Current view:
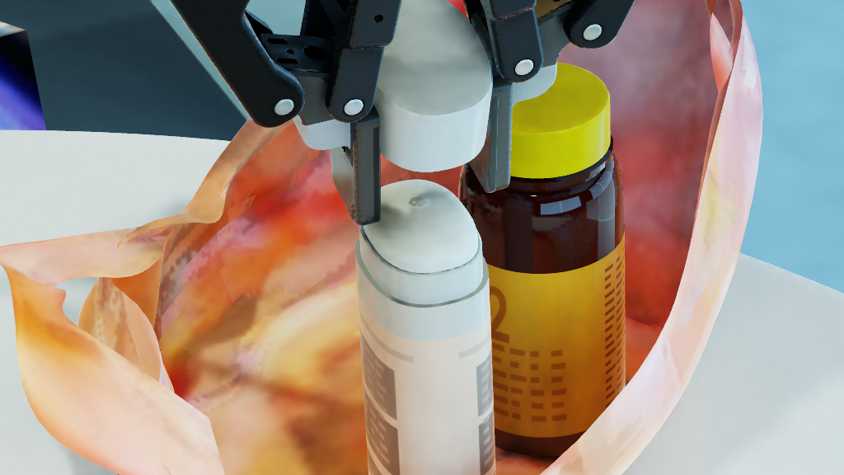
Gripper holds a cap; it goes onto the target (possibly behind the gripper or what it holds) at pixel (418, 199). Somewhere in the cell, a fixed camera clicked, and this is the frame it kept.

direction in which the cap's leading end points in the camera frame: [-0.07, 0.65, 0.76]
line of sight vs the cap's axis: 43°
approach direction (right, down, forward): [0.04, 0.84, 0.54]
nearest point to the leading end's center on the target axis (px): x=414, y=116
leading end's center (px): x=417, y=107
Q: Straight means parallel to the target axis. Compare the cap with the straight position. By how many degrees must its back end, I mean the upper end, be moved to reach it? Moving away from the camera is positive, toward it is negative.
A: +17°
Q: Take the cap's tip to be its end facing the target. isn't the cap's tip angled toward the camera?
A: no
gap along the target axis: 24.8 mm
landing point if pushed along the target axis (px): x=421, y=190
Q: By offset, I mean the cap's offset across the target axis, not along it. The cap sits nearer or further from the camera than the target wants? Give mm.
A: Further, 4.4 mm.
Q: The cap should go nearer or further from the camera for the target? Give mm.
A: Nearer, 4.4 mm.
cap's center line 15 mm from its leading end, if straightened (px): x=415, y=56
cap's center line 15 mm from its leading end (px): x=421, y=67
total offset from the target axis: 4.5 mm
